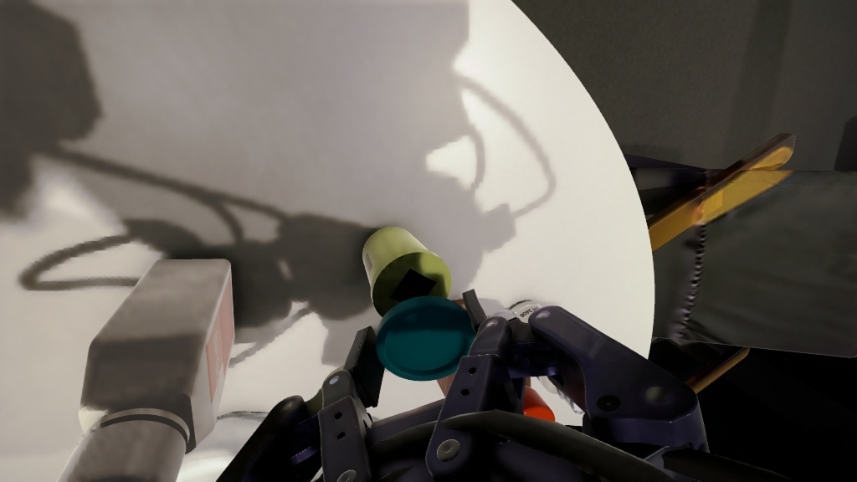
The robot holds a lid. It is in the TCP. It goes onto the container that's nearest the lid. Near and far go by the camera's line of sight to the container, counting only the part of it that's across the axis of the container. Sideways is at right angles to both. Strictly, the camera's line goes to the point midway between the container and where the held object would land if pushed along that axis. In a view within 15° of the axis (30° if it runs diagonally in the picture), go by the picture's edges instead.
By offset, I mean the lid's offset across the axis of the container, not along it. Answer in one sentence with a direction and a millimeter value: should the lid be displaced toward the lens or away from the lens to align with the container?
It should be displaced 14.5 mm toward the lens.

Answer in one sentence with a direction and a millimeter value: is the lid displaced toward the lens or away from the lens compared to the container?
It is displaced 14.5 mm away from the lens.

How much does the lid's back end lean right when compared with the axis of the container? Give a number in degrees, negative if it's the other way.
-15

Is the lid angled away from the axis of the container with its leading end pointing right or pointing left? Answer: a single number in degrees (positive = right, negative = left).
15

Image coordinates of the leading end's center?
[425, 335]

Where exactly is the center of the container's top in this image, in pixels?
[413, 289]

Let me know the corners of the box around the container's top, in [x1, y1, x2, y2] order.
[372, 252, 451, 324]

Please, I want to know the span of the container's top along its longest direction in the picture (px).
84 px

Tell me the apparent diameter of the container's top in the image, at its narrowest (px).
67 px

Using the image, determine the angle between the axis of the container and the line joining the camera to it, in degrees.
37 degrees

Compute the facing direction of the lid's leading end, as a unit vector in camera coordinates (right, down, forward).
[-0.10, -0.45, 0.89]

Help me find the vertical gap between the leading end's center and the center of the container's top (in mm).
19.9 mm

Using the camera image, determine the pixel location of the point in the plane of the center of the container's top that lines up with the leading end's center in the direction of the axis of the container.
[413, 314]

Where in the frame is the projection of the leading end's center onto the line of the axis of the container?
[426, 310]

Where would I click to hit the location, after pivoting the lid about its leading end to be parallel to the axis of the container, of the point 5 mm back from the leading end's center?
[428, 342]

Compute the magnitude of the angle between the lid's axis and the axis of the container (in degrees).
16 degrees
